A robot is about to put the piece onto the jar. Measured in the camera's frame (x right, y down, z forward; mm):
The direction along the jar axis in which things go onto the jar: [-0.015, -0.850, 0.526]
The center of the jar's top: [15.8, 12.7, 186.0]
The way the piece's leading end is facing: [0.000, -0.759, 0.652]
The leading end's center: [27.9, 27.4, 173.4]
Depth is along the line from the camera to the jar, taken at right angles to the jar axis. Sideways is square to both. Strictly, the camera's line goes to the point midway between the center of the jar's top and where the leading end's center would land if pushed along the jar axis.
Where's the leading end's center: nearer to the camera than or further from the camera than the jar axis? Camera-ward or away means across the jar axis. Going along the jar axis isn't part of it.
nearer

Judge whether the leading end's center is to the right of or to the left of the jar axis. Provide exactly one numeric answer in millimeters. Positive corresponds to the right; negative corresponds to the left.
12

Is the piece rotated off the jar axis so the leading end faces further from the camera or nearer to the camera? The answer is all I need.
further
